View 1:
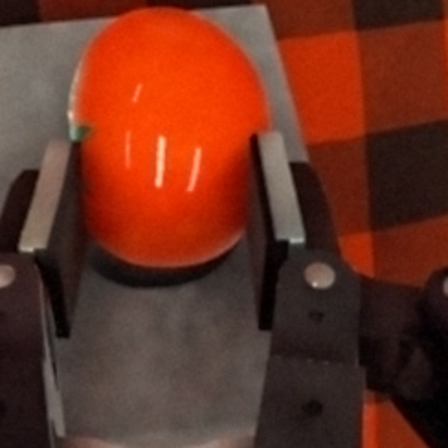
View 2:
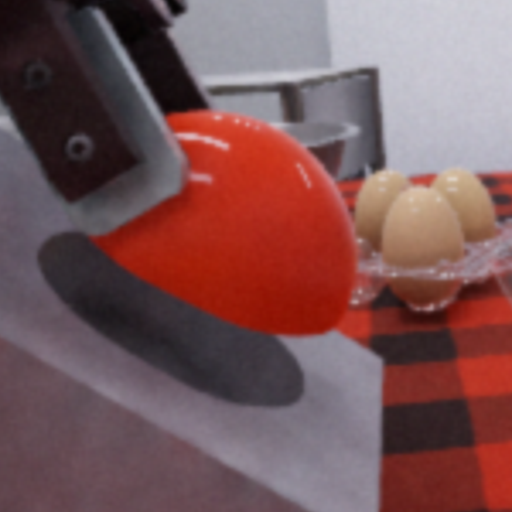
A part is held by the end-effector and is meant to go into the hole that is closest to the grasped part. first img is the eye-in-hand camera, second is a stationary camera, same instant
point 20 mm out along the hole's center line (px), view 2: (229, 239)
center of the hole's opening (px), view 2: (178, 317)
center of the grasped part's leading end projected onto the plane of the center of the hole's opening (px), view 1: (164, 173)
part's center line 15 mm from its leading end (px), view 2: (243, 195)
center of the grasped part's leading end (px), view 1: (165, 140)
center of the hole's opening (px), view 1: (156, 169)
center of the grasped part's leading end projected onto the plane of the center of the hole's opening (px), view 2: (169, 317)
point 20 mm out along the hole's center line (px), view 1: (157, 125)
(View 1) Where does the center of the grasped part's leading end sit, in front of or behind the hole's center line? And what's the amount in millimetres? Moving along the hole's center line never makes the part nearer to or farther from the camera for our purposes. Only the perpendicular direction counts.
1.2 mm in front
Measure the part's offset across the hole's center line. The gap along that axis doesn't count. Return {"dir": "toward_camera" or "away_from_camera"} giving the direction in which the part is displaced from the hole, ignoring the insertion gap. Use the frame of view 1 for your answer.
{"dir": "toward_camera"}
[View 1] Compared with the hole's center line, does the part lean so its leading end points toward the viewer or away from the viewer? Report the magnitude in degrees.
3 degrees away
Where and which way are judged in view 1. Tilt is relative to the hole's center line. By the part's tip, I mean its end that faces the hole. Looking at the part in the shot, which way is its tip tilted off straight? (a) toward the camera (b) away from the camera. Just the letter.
b
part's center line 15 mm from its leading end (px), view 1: (176, 106)
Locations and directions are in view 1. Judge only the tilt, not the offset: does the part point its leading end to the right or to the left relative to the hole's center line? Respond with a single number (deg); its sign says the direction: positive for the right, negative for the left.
-7
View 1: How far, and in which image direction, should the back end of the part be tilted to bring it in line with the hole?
7° to the left
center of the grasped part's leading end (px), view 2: (210, 255)
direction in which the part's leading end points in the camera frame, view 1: [-0.12, 0.55, 0.82]
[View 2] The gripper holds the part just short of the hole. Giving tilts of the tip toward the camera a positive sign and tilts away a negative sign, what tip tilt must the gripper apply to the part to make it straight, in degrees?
+7°
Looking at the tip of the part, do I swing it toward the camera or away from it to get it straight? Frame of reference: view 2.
Toward
